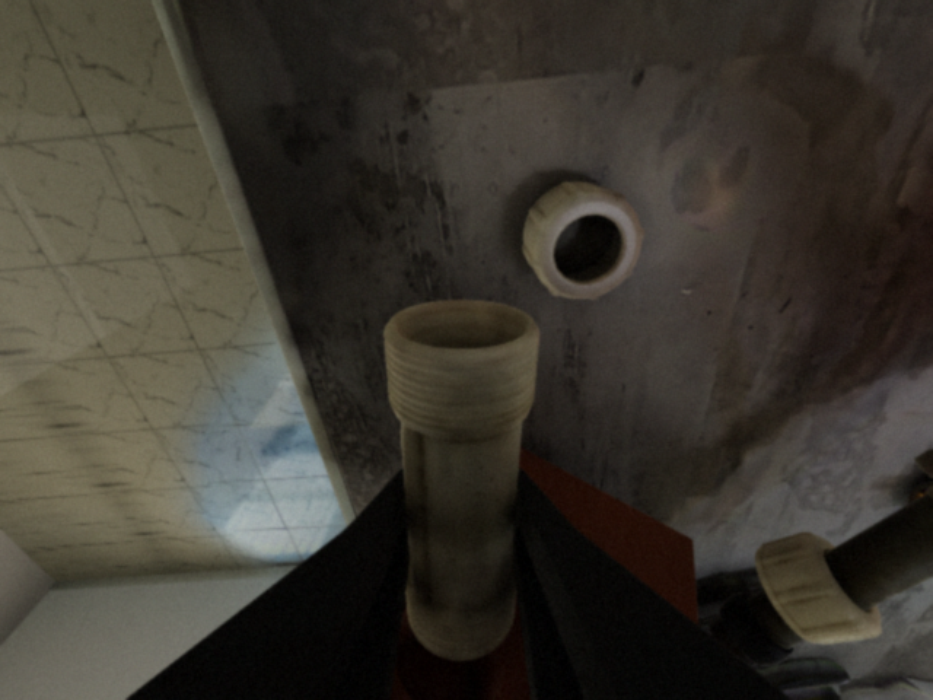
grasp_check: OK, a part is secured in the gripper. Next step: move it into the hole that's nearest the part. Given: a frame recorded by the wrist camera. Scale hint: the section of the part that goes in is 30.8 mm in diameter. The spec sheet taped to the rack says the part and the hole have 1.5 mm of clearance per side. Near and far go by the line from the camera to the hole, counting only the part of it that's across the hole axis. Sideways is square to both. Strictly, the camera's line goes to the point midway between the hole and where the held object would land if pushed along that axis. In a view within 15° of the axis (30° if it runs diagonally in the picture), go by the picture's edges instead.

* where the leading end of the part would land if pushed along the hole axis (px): [450, 626]

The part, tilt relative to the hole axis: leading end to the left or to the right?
right
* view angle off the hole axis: 27°
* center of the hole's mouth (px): [451, 645]
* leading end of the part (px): [461, 604]

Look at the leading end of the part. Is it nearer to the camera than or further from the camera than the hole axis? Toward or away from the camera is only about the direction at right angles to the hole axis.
further

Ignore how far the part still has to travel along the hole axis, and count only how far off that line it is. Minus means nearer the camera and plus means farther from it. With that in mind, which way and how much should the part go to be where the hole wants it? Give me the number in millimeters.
-4.3 mm
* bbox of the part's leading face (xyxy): [408, 556, 514, 664]
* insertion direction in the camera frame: [-0.26, 0.84, 0.47]
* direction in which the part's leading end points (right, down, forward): [-0.01, 0.91, 0.41]
